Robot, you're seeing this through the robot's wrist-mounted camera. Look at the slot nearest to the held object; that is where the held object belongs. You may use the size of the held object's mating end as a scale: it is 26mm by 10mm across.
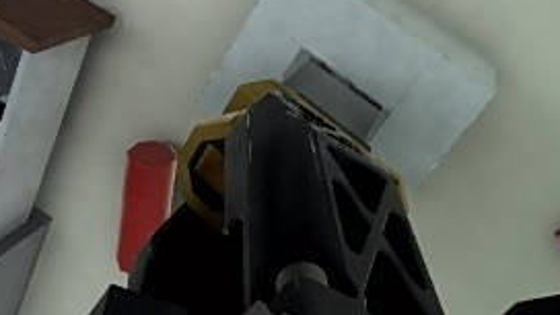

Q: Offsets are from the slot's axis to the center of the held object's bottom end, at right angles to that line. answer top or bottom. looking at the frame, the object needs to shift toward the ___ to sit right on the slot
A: top
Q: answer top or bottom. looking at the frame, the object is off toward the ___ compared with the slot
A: bottom
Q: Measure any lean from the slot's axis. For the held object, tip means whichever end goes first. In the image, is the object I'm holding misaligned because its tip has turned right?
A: Yes
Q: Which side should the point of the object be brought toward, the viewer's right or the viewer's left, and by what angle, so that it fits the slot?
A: The viewer's left, 8°
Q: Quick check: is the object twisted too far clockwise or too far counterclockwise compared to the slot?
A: counterclockwise
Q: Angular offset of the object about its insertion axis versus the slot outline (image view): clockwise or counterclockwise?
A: counterclockwise
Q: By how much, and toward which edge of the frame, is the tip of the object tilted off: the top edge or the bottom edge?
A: 10° toward the bottom edge
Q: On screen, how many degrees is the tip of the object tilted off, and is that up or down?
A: 10°, down
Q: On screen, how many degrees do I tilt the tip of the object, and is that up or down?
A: 10°, up
